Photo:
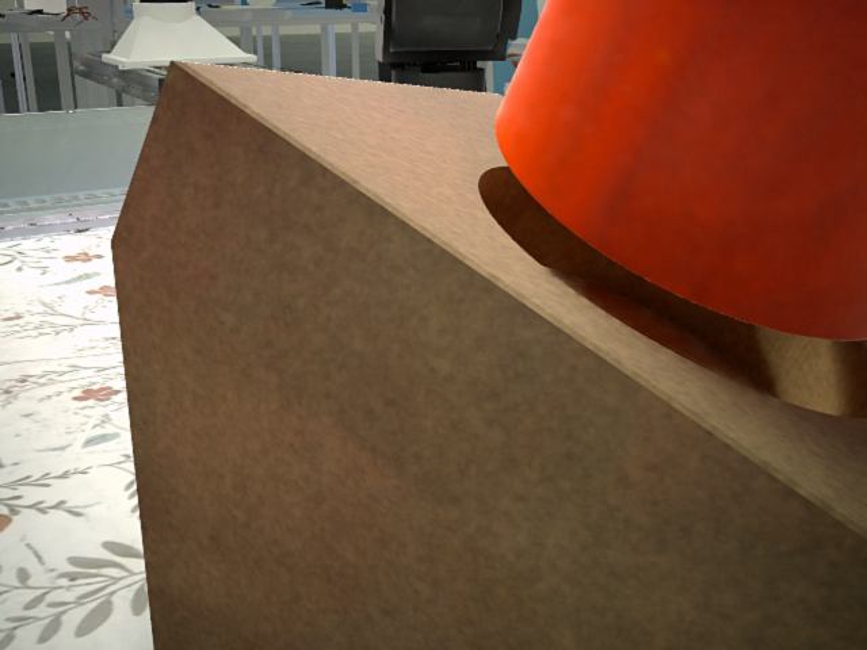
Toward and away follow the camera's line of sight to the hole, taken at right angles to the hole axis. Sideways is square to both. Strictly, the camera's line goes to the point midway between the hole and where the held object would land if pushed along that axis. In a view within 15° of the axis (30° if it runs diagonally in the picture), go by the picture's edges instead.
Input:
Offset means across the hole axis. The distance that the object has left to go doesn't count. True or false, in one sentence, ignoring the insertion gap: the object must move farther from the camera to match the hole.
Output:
False, it must not move farther from the camera.
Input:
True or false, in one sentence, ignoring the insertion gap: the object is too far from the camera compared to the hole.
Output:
True, it is too far from the camera.
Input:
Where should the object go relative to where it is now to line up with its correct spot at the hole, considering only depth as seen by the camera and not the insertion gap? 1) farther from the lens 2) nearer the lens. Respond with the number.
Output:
2
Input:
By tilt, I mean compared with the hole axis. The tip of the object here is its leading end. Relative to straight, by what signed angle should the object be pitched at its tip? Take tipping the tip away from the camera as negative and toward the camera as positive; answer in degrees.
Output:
+10.7°
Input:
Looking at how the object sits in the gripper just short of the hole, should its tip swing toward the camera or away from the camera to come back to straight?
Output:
Its tip should swing 10.7° toward the camera.
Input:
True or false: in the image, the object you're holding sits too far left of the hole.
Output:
True
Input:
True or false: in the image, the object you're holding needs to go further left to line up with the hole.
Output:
False
